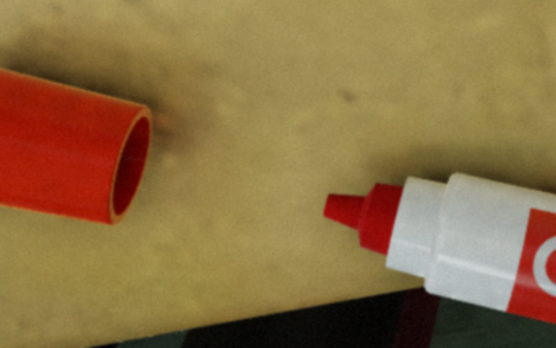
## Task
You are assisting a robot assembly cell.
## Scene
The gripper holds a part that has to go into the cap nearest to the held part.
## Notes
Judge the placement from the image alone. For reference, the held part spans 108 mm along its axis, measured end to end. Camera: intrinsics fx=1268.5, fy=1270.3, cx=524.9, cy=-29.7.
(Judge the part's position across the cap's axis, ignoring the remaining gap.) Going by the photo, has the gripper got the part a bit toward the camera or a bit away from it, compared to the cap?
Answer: A bit away from the camera, 2 mm.
